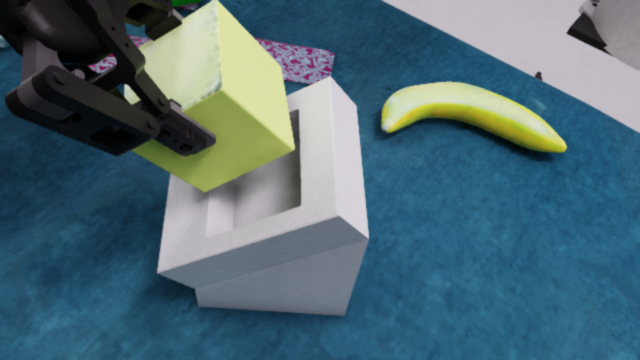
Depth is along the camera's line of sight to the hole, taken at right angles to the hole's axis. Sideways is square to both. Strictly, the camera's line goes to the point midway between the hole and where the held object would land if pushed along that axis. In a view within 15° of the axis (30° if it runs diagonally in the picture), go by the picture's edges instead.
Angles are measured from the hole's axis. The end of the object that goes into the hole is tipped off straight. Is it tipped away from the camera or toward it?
away
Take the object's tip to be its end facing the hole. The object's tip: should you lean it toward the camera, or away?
toward
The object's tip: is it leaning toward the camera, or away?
away
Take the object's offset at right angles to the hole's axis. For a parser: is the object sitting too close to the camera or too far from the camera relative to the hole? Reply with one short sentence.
It is too far from the camera.
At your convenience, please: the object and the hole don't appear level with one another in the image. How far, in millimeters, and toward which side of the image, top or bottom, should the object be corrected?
Toward the bottom, 19.0 mm
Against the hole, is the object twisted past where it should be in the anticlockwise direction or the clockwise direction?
anticlockwise
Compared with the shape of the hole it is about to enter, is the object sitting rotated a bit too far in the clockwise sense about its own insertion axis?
No
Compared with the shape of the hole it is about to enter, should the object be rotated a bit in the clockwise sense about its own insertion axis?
Yes
